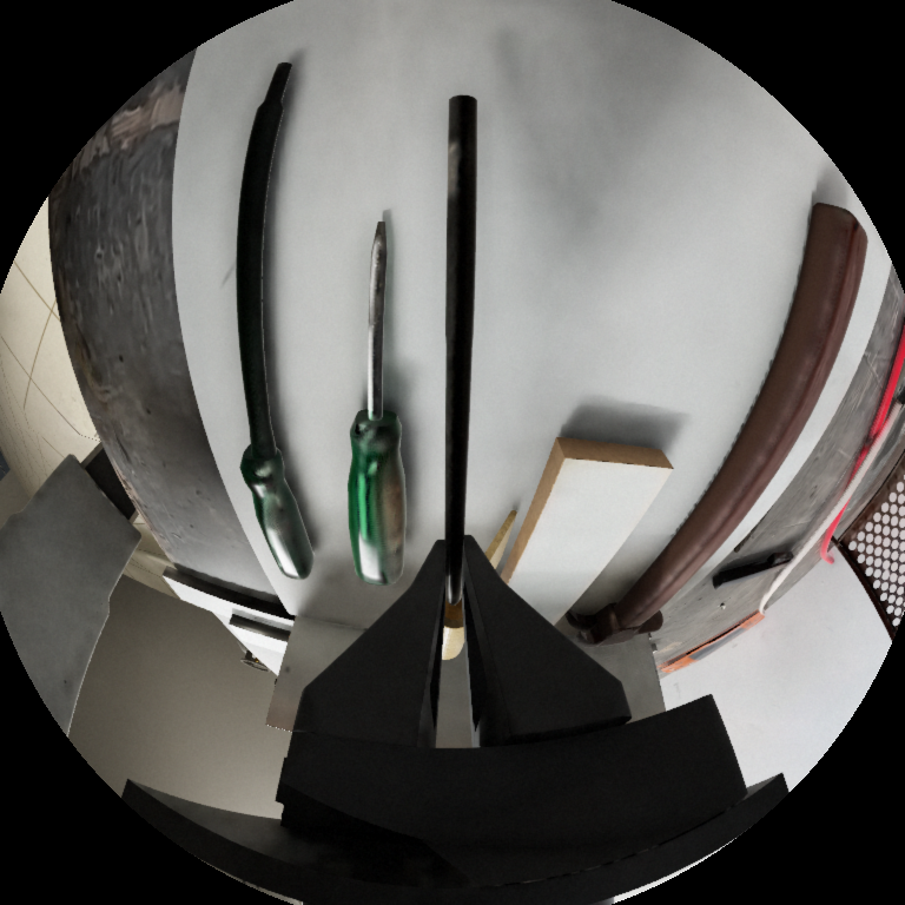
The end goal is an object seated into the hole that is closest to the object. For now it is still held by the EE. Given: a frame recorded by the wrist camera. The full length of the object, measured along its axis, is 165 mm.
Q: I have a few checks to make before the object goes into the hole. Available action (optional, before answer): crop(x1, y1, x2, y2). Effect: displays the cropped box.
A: crop(390, 540, 510, 660)
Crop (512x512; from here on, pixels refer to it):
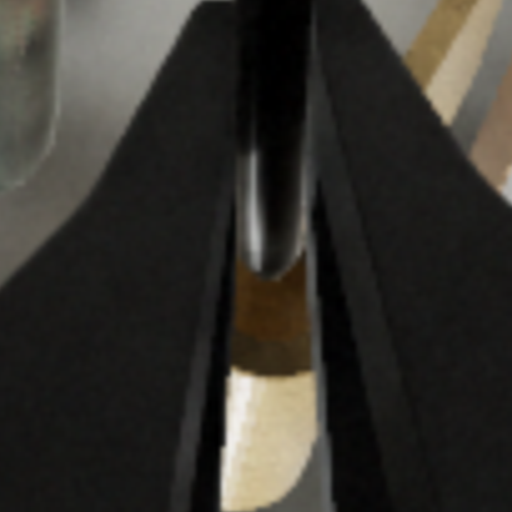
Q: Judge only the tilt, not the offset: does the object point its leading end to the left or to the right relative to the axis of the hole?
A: Right
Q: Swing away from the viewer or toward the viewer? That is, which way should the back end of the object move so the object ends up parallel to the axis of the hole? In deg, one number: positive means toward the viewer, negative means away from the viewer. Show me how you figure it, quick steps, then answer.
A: Leading end at (267, 274)
30 mm back along its center line: (272, 60)
If it were straight, that would be at (304, 110)
The difference has a component of 45.6 px away from the viewer
At about 10.19 px/mm, that's 45.6 / 10.19 = 4.5 mm
Its back end leans asin(4.5 / 30) = 9° that way, so its leading end points toward the viewer
=> +9
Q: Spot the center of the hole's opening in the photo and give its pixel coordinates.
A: (271, 296)
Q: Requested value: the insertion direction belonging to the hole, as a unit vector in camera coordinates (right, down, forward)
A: [-0.10, 0.79, 0.61]
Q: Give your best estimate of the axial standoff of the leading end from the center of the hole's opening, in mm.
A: 1.8
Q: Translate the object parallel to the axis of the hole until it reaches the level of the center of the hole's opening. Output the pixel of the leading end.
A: (265, 282)
